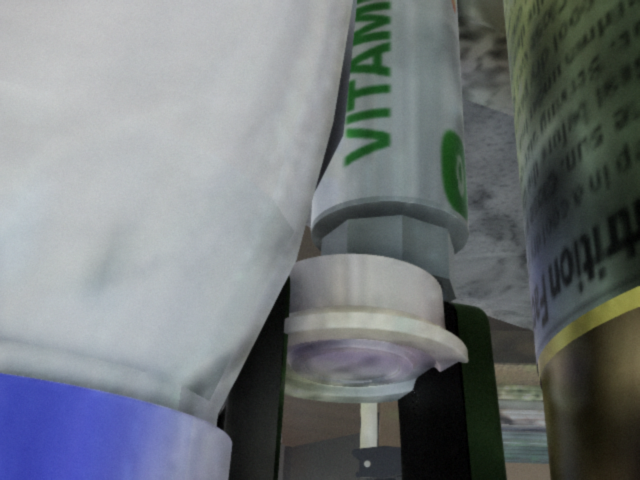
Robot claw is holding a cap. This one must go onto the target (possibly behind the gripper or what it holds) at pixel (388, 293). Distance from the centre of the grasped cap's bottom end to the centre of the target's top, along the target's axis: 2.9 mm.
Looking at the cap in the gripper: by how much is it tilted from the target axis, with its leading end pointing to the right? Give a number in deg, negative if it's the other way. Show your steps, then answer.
Leading end at (352, 293)
10 mm back along its center line: (352, 352)
If it were straight, that would be at (350, 354)
The difference has a component of 1.7 px to the right
At about 6.46 px/mm, that's 1.7 / 6.46 = 0.3 mm
Its tail end leans asin(0.3 / 10) = 2° that way, so its leading end points to the left
=> -2
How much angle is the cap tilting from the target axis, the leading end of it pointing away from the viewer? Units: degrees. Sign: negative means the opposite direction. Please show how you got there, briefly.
If it were straight, the cap would be seen about 69° from end-on
It's seen about 65° from end-on
Its tail end leans 69 - 65 = 4° toward the viewer, so its leading end points away from the viewer
=> 4
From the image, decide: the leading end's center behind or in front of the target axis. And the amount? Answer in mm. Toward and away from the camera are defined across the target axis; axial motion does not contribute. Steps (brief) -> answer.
Leading end at (352, 293), target at (388, 293)
Gap along the axis ≈ 2.9 mm
Pushed straight on, it lands at (352, 277)
Its miss has a component of 15.6 px toward the viewer
Scale that way ≈ 2.2 px/mm
Offset = 15.6 / 2.2 = 7.1 mm
=> In front, 7.1 mm
